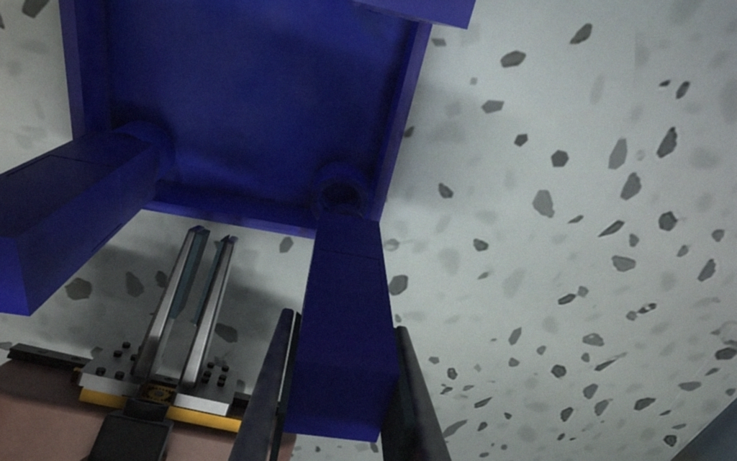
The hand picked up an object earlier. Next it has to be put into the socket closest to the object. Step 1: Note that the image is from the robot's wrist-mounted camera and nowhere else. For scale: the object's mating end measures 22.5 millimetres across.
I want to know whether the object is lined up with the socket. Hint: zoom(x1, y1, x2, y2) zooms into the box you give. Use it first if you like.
zoom(240, 140, 390, 290)
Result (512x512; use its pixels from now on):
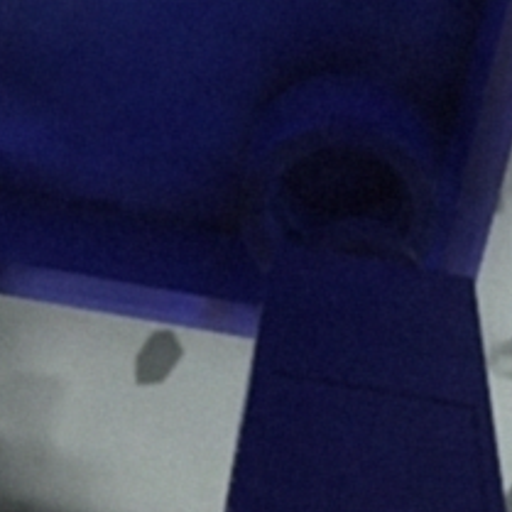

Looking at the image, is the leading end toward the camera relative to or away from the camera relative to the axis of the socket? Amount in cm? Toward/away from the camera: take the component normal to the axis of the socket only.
Away, 0.88 cm

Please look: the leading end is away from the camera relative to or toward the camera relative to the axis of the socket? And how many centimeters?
Away, 0.88 cm

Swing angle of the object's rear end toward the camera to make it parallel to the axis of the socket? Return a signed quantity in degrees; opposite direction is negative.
-1

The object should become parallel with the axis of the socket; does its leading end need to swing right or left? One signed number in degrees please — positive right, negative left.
0
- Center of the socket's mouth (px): [338, 218]
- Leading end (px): [356, 273]
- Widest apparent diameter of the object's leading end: 124 px
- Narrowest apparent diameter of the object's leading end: 111 px
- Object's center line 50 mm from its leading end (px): [351, 434]
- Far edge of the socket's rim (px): [336, 286]
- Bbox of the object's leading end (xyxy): [294, 215, 418, 328]
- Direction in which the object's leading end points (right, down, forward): [-0.04, -0.46, 0.89]
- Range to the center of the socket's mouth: 23.2 cm
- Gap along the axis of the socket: 0.23 cm
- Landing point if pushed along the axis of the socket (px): [356, 266]
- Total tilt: 1°
